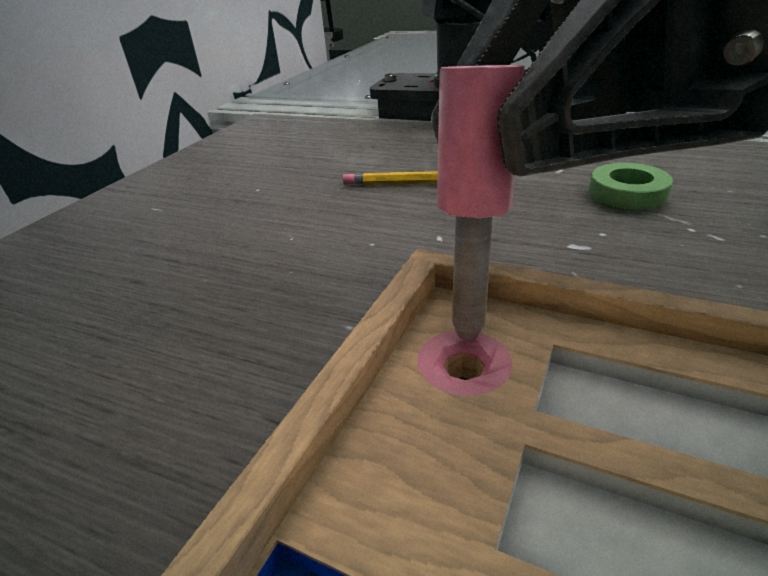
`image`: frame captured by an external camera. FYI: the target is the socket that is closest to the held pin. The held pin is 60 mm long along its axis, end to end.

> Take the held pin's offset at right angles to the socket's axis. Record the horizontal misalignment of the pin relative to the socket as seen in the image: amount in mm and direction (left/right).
1 mm right
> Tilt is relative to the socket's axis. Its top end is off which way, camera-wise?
Away from the camera.
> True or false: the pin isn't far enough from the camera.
False
